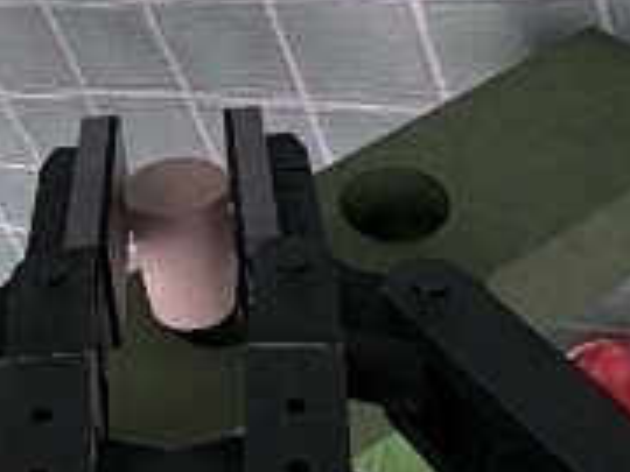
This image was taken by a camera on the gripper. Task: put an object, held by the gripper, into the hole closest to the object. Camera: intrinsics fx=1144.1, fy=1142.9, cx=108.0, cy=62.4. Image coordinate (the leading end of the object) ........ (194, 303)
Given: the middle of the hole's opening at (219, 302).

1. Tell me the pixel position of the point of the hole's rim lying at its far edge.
(212, 260)

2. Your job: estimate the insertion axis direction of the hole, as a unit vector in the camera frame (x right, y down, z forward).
[0.15, 0.80, 0.58]

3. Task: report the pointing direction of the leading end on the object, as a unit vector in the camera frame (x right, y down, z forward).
[0.16, 0.89, 0.44]

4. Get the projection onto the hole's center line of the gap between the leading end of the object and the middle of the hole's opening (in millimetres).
4.1 mm

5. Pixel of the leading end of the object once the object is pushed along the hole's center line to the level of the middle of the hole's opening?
(196, 317)

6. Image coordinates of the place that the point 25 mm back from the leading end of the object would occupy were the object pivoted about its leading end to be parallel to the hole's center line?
(178, 207)

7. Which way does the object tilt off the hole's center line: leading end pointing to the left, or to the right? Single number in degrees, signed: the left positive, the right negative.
0

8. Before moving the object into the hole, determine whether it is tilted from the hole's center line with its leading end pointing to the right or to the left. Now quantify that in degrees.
0°

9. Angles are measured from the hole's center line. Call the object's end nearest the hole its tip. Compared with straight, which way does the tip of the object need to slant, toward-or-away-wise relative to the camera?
Away from the camera

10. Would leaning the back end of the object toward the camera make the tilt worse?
No

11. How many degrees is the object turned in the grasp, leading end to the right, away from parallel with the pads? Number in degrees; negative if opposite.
3

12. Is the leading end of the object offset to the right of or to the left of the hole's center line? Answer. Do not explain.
left

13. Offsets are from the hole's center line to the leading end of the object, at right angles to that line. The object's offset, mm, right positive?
-4.7 mm

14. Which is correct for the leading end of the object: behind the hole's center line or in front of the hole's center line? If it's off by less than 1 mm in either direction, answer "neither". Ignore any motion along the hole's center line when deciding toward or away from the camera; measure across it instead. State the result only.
in front

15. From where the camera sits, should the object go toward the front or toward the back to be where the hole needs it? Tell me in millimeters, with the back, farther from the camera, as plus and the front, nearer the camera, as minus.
+3.0 mm

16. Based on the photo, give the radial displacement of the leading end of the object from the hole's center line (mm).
5.6 mm
